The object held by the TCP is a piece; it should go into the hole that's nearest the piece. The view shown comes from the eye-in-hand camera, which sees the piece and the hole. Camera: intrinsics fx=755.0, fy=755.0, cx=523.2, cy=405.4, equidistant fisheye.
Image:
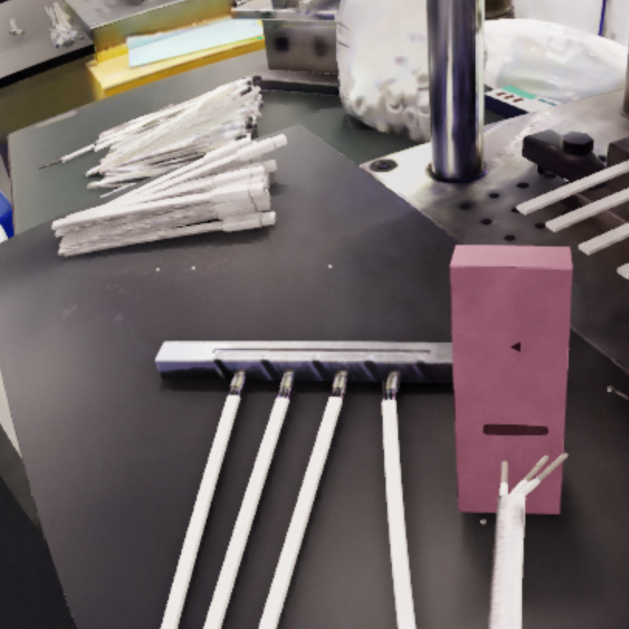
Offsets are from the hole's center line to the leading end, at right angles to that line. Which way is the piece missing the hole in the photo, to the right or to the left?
It's missing it to the right.

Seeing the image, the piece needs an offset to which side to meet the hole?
The left

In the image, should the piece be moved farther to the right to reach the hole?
No

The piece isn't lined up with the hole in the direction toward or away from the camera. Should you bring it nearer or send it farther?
Farther

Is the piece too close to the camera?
Yes.
